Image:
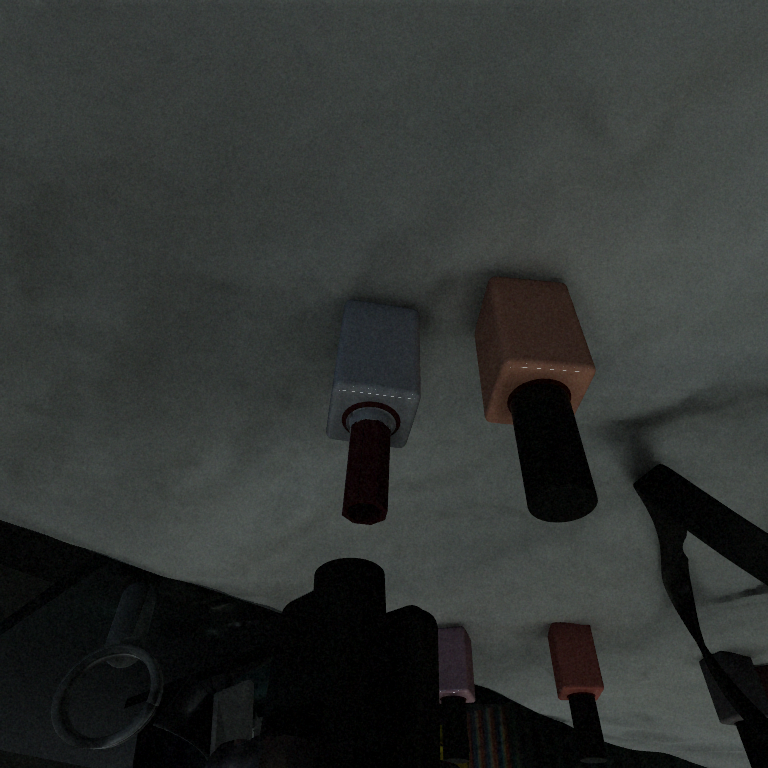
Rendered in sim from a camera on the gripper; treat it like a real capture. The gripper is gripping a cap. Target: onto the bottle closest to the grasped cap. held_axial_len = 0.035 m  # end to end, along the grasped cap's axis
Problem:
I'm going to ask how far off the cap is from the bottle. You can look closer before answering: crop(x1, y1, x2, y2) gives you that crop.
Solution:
crop(280, 450, 430, 600)
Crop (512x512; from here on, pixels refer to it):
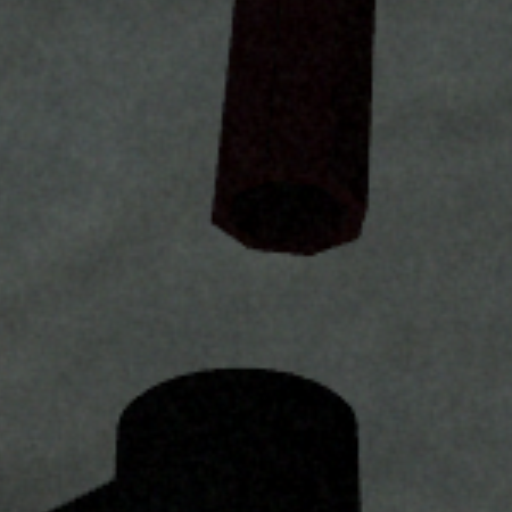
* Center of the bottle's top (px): [289, 214]
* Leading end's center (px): [237, 426]
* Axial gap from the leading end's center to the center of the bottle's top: 1.89 cm
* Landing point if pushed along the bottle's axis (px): [257, 193]
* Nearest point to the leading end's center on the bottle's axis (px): [273, 446]
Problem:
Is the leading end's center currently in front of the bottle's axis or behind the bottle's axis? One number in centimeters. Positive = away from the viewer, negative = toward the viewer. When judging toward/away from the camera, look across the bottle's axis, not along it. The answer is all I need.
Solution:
-0.28
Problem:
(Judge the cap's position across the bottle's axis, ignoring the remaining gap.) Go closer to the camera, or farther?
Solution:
Farther.
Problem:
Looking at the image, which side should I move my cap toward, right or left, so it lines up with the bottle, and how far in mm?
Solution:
Right, 2.6 mm
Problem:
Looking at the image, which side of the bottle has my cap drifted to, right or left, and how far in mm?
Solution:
Left, 2.6 mm
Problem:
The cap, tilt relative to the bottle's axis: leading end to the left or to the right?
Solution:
Left
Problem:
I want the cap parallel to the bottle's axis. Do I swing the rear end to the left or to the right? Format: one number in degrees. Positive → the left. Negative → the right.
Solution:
4.0
